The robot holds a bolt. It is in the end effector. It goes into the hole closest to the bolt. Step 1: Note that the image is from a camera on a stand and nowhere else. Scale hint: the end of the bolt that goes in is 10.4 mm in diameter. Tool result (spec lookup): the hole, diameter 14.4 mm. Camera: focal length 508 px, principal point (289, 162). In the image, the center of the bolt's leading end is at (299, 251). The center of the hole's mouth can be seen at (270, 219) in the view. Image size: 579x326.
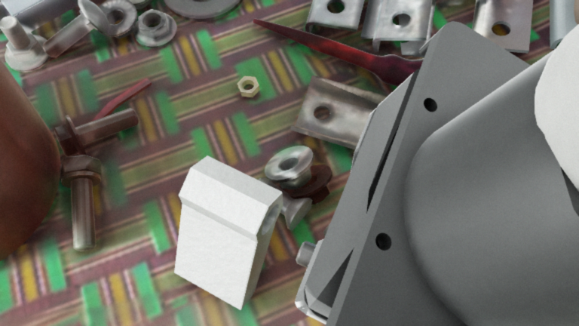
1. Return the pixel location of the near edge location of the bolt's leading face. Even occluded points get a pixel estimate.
(298, 250)

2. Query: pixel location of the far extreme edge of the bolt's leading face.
(300, 251)

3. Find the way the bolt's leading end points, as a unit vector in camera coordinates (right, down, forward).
[-0.92, -0.36, 0.16]

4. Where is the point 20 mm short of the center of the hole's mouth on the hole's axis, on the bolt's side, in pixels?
(312, 240)

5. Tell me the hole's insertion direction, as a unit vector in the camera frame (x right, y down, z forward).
[-0.88, -0.41, 0.25]

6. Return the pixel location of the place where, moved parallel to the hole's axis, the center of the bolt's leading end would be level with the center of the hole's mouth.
(266, 234)

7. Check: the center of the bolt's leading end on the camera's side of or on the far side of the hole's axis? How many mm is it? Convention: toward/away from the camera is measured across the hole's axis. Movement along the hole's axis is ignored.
far side, 5.2 mm

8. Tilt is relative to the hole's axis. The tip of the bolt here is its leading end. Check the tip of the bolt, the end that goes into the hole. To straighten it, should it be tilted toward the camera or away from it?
Away from it

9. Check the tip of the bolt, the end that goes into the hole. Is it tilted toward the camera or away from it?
Toward the camera

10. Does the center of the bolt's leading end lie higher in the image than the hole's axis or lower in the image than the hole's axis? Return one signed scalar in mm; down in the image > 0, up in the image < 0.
+6.2
